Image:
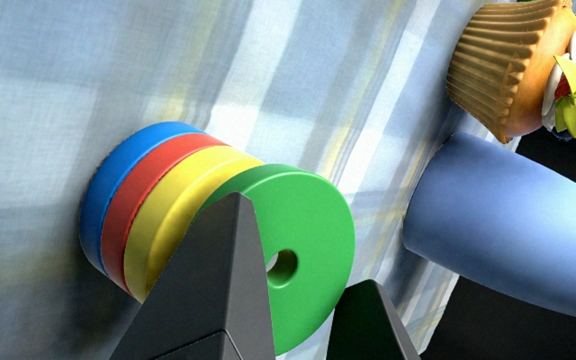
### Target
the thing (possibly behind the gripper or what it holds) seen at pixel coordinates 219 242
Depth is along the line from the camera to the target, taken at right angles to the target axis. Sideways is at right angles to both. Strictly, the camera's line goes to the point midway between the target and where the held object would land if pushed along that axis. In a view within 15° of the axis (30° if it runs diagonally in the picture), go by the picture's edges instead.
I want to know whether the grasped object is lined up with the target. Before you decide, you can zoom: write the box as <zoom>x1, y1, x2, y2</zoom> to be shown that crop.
<zoom>10, 10, 360, 360</zoom>
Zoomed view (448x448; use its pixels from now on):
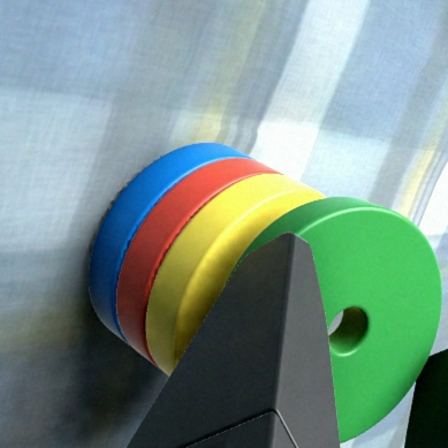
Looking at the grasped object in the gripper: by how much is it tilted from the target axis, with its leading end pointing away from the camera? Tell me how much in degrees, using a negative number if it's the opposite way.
21
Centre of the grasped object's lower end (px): (323, 315)
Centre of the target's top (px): (267, 297)
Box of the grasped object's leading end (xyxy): [211, 195, 415, 429]
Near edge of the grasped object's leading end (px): (235, 259)
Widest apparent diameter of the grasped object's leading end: 248 px
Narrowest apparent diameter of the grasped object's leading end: 187 px
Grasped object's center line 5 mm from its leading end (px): (339, 325)
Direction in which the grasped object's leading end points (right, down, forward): [-0.59, -0.24, 0.77]
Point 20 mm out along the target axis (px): (351, 350)
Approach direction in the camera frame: [-0.77, -0.40, 0.49]
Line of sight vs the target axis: 58°
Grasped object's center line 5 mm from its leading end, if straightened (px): (344, 328)
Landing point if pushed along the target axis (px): (273, 284)
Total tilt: 21°
